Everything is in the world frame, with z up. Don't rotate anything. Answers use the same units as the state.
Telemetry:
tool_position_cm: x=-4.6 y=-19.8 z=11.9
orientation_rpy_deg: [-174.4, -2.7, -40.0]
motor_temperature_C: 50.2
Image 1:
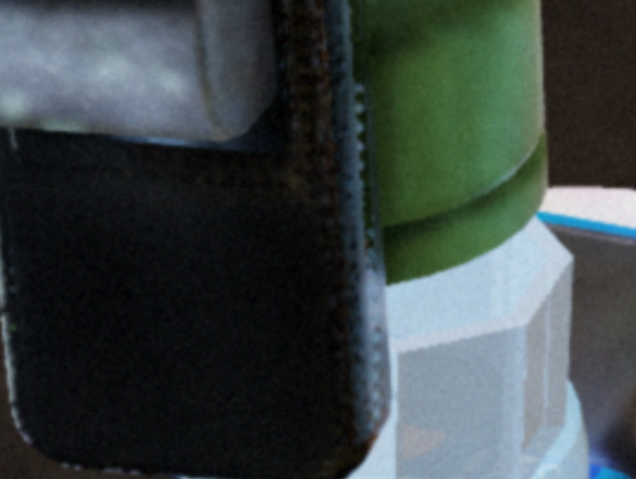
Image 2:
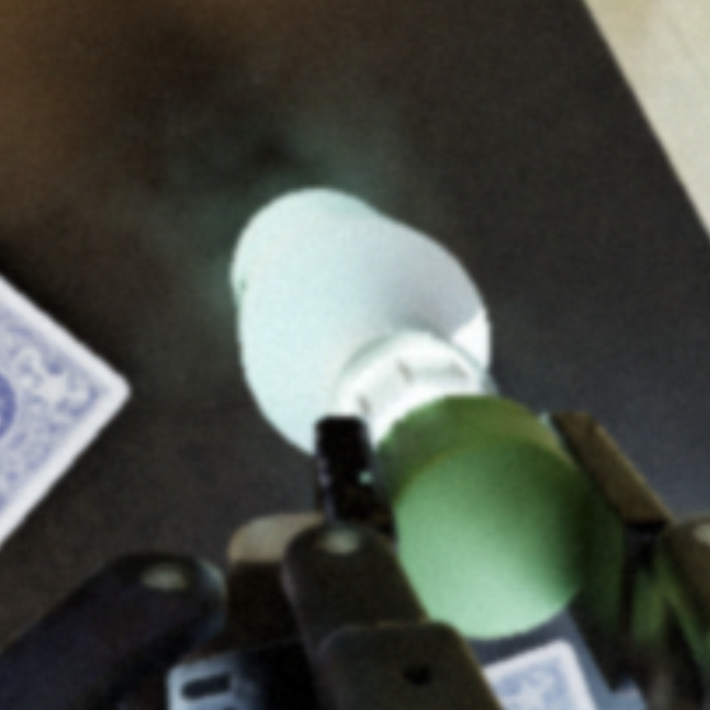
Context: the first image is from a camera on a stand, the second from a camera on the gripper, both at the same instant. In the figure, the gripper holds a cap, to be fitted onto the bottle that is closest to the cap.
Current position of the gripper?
x=-4.6 y=-19.8 z=11.9
